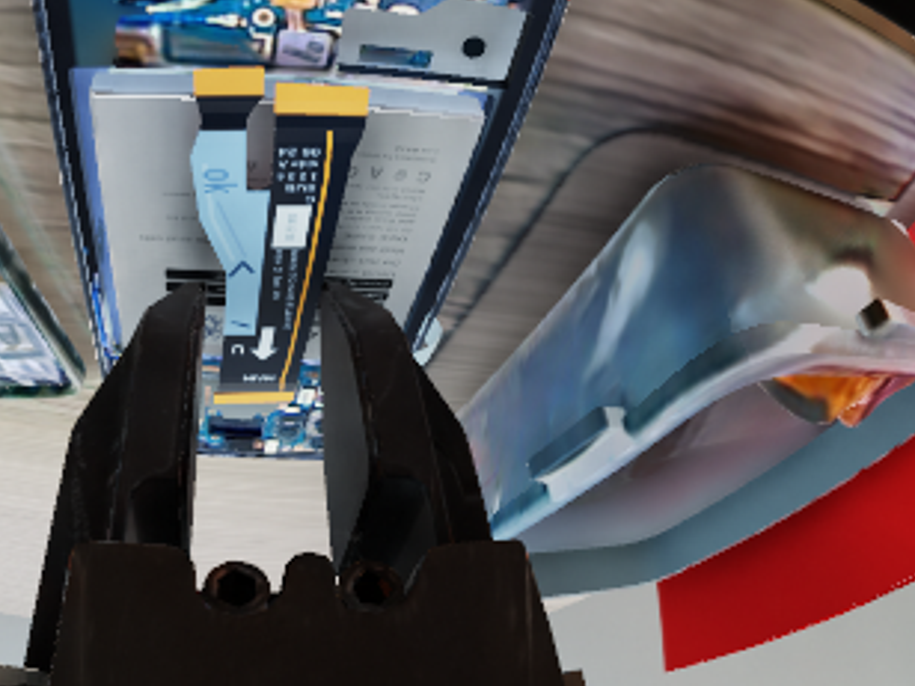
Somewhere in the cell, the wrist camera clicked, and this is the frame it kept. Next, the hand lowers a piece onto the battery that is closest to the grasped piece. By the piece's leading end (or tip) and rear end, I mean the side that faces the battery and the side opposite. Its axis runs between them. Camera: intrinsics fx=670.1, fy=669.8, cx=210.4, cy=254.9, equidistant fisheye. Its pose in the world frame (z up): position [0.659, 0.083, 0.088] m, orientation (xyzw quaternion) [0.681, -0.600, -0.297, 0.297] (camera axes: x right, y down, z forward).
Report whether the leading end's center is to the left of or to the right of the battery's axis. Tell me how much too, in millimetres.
0.2 mm left
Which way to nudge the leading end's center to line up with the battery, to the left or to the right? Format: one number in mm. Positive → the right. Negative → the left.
0.2
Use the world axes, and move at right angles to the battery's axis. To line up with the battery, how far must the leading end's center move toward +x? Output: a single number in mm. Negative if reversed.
4.4
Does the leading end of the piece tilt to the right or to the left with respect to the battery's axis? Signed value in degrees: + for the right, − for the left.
-1
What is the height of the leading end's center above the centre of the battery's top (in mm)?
2.8
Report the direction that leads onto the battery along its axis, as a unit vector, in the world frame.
[0.00, 0.00, -1.00]
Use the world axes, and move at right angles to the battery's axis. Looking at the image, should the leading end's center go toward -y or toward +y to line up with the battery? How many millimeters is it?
0.7 mm +y
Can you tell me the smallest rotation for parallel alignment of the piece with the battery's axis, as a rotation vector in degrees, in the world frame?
[-2, 0, 0]
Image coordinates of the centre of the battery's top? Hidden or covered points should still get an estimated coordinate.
(272, 255)
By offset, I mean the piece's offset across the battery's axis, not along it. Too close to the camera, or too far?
Too far.
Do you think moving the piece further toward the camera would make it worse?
No
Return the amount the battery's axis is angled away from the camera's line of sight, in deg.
50
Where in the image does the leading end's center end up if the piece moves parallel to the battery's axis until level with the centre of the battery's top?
(272, 270)
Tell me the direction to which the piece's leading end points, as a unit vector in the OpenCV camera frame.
[0.02, -0.76, 0.64]
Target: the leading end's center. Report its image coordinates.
(272, 282)
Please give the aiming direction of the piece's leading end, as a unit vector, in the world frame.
[0.00, 0.03, -1.00]
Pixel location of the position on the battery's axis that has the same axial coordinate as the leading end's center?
(273, 267)
